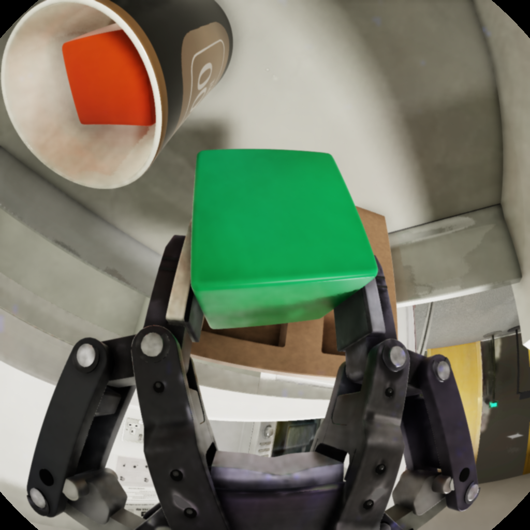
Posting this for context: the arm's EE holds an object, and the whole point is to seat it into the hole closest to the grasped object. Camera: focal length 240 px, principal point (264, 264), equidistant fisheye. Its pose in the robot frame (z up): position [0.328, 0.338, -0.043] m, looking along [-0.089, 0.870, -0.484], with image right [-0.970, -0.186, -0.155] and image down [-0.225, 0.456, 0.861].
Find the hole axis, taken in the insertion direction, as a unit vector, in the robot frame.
[0.00, 1.00, 0.00]
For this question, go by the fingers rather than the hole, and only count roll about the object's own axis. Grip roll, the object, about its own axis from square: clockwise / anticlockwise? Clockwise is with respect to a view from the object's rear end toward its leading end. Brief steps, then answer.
Across its leading end, its midline runs from (207, 276) to (311, 269)
Square in the fingers, that would run from (207, 267) to (312, 277)
So it's rolled about 10° anticlockwise
Final answer: Anticlockwise
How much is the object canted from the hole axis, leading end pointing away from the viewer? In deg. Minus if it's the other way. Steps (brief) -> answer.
If it were straight, the object would be seen about 27° from end-on
It's seen about 25° from end-on
Its rear end leans 27 - 25 = 2° toward the viewer, so its leading end points away from the viewer
Final answer: 2
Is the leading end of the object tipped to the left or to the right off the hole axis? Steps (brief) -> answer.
Leading end at (260, 272)
30 mm back along its center line: (269, 237)
If it were straight, that would be at (275, 235)
The difference has a component of 4.7 px to the left
At about 2.86 px/mm, that's 4.7 / 2.86 = 1.6 mm
Its rear end leans asin(1.6 / 30) = 3° that way, so its leading end points to the right
Final answer: Right
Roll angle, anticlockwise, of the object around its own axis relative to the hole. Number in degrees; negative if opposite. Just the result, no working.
16
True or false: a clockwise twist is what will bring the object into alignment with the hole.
True
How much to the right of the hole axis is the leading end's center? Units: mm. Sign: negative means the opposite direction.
0.6
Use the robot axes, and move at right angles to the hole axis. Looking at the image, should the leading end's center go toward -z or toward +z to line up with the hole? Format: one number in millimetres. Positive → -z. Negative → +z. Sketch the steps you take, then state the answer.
Move to the right ≈ -0.6 mm, along [-0.99, 0.00, 0.17]
Move away from the viewer ≈ 0.1 mm, along [-0.17, 0.00, -0.99]
z: -0.6 × 0.17 + 0.1 × -0.99 = -0.2 mm
Final answer: 0.2
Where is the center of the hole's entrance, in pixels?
(249, 298)
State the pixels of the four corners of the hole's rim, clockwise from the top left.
(218, 252), (294, 270), (284, 347), (197, 329)
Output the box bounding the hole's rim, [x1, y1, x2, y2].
[197, 252, 294, 347]
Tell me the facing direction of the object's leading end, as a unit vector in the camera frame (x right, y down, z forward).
[-0.12, 0.44, 0.89]
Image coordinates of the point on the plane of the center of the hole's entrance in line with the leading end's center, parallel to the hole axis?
(250, 298)
